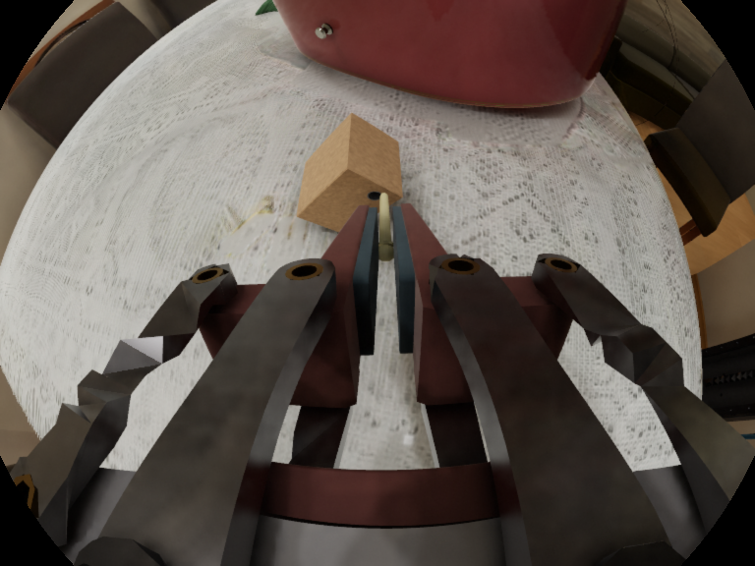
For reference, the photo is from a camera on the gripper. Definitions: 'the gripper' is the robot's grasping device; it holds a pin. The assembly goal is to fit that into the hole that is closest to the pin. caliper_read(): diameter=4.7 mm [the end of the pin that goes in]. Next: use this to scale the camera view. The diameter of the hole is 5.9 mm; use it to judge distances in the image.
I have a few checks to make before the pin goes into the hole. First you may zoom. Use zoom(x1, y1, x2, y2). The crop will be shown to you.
zoom(330, 170, 440, 280)
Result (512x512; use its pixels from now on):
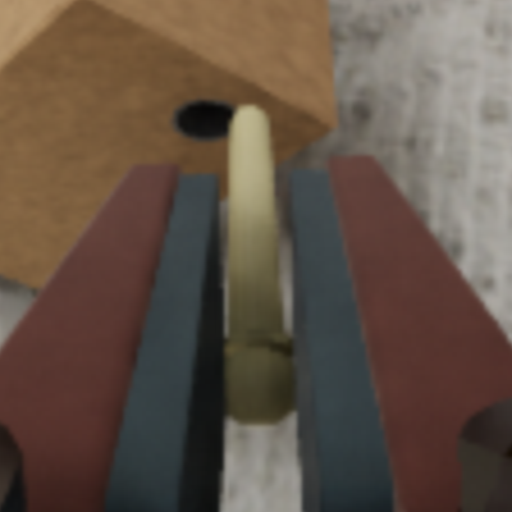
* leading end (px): [249, 112]
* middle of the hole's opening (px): [206, 120]
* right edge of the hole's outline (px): [237, 120]
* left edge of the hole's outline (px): [176, 121]
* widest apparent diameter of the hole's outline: 60 px
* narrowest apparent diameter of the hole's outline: 36 px
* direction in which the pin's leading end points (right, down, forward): [-0.02, -0.97, 0.23]
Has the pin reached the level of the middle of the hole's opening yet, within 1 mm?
no
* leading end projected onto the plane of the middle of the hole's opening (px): [248, 80]
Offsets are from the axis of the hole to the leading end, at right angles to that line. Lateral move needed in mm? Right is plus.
-4.0 mm
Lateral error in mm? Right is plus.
4.0 mm
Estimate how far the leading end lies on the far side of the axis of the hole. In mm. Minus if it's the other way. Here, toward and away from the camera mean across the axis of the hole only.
-6.1
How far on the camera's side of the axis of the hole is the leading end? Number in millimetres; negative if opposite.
6.1
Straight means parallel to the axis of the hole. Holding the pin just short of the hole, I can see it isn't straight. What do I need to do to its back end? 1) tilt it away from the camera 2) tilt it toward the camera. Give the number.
2
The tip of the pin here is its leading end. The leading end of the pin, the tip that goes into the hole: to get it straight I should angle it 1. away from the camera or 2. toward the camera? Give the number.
1
